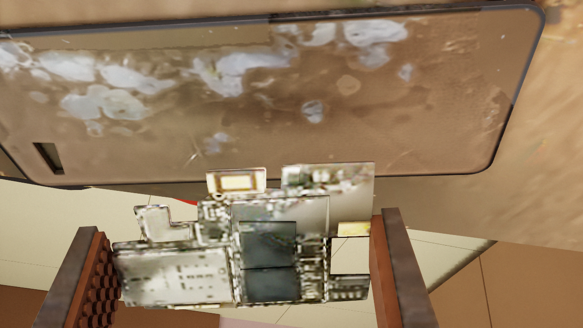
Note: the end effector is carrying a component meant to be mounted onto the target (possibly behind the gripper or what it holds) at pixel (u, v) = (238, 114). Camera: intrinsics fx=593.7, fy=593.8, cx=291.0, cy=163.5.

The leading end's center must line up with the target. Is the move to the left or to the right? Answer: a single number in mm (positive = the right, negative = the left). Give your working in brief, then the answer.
Leading end at x=241, y=240, target at x=238, y=114
Gap along the axis ≈ 41.5 mm
Pushed straight on, it lands at x=251, y=117
Its miss has a component of 12.9 px to the right
Scale that way ≈ 3.35 px/mm
Offset = 12.9 / 3.35 = 3.9 mm
=> -3.9

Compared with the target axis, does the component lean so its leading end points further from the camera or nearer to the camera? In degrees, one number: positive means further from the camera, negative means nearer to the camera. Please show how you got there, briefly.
If it were straight, the component would be seen about 63° from end-on
It's seen about 43° from end-on
Its back end leans 63 - 43 = 20° nearer to the camera, so its leading end points further from the camera
=> 20

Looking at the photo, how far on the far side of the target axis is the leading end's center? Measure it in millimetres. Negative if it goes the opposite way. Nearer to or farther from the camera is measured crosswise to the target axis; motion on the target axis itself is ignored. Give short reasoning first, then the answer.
Leading end at x=241, y=240, target at x=238, y=114
Gap along the axis ≈ 41.5 mm
Pushed straight on, it lands at x=251, y=117
Its miss has a component of 1.2 px further from the camera
Scale that way ≈ 2.13 px/mm
Offset = 1.2 / 2.13 = 0.6 mm
=> 0.6
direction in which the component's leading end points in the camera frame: [-0.01, -0.59, 0.81]
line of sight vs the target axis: 51°
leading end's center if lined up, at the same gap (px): x=226, y=238
